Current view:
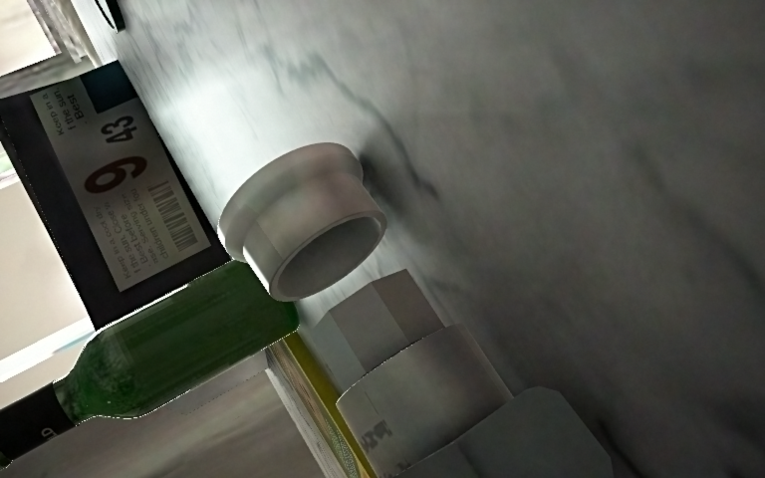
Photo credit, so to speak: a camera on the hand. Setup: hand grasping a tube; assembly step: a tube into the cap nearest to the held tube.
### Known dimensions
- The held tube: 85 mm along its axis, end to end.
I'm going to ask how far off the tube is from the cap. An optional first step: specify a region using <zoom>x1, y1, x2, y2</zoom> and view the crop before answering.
<zoom>210, 140, 530, 460</zoom>
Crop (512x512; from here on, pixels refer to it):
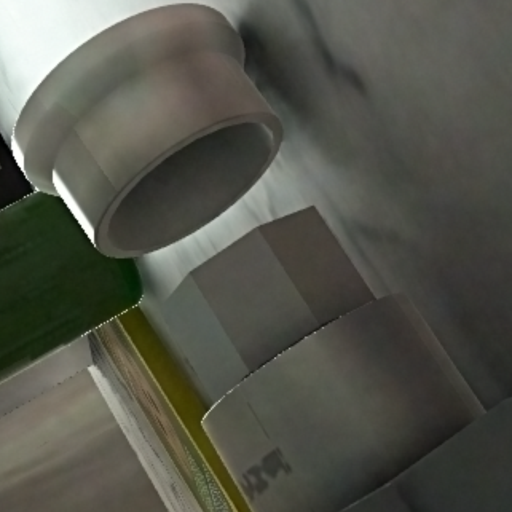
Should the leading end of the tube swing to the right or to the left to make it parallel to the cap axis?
left
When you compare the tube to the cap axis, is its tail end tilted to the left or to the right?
left
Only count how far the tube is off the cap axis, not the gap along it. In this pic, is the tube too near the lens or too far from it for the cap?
Too near
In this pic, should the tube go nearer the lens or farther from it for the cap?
Farther
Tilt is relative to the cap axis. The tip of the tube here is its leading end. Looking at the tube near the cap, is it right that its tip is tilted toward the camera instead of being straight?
Yes
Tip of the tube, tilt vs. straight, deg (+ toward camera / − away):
3.5°
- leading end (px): (244, 262)
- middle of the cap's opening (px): (192, 188)
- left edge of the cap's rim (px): (111, 246)
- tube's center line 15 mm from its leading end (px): (309, 366)
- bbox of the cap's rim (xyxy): [108, 122, 273, 250]
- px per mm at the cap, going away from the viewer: 2.9
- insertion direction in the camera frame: [-0.56, -0.75, 0.36]
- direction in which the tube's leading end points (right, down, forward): [-0.53, -0.80, 0.30]
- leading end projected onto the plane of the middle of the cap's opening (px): (187, 181)
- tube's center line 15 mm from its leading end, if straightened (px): (314, 361)
